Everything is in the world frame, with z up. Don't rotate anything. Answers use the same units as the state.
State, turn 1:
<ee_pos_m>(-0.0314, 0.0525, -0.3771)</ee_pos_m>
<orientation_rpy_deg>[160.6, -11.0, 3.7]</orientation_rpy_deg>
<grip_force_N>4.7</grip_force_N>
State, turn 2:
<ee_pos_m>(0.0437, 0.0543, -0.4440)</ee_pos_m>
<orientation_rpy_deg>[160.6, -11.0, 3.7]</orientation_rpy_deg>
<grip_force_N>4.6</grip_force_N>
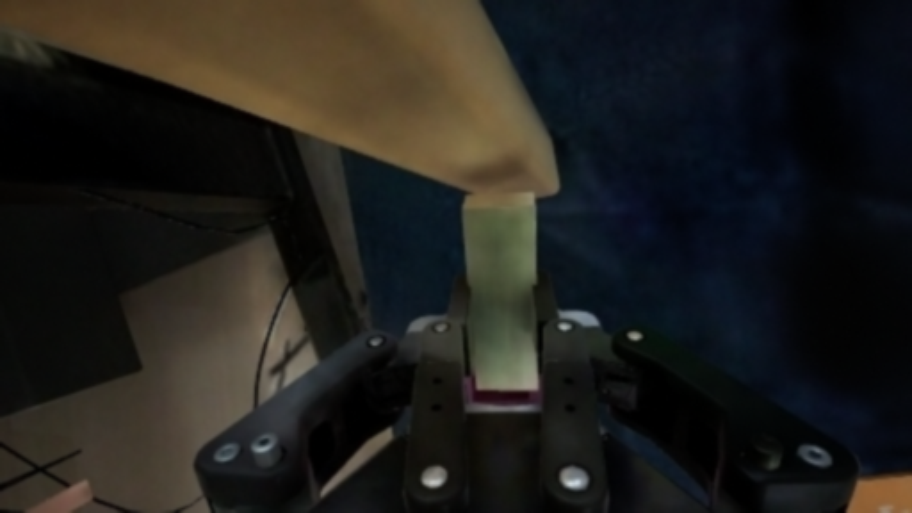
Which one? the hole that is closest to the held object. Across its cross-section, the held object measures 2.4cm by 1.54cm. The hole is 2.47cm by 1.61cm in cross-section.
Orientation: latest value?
[160.6, -11.0, 3.7]
